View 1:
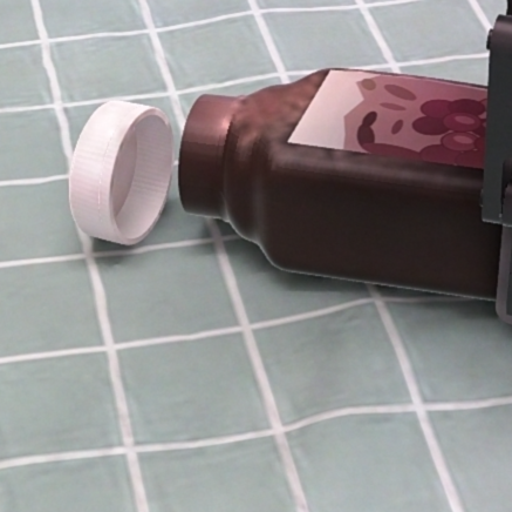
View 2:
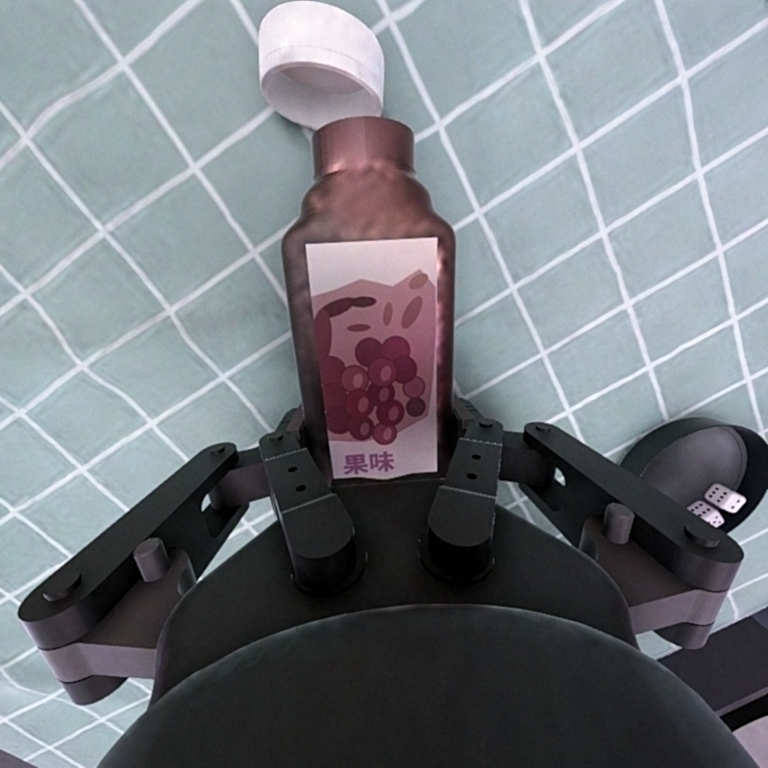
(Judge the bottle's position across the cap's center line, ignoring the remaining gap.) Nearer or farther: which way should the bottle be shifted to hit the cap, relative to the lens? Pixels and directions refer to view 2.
Farther
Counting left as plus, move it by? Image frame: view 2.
13.9 mm
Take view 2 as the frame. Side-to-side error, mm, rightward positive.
13.9 mm
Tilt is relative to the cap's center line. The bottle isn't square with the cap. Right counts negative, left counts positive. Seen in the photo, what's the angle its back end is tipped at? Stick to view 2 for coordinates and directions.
-7.3°
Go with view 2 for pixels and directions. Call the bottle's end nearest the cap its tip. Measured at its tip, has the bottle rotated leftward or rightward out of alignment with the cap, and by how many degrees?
Leftward, 7.3°
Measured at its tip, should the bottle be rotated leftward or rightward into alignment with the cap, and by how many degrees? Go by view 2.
Rightward, 7.3°
